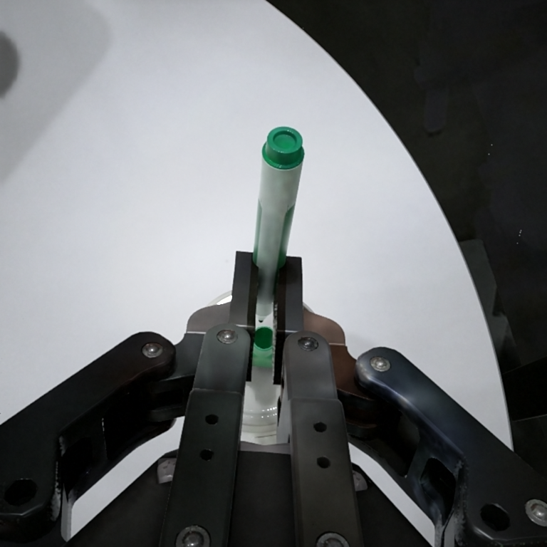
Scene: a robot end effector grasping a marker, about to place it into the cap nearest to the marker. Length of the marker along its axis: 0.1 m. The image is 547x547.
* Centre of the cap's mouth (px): (264,337)
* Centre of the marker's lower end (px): (260,322)
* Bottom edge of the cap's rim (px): (264,349)
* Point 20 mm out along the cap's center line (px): (266,327)
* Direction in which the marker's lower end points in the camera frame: [-0.08, 0.50, 0.86]
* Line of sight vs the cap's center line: 12°
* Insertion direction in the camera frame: [-0.05, 0.31, 0.95]
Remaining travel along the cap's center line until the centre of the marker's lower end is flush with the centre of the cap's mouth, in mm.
Unclear from nearly end-on: probably 7 to 33 mm. A look from the side would help.
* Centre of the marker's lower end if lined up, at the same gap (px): (266,322)
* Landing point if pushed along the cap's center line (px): (258,338)
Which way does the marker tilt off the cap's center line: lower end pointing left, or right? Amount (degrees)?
Left, 1°
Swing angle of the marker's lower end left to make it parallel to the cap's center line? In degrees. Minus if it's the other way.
-1
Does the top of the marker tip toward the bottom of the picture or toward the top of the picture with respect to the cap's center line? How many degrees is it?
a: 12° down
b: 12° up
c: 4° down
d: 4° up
b
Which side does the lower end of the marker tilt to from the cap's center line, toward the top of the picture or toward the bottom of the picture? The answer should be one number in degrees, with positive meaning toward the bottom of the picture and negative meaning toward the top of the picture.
+12
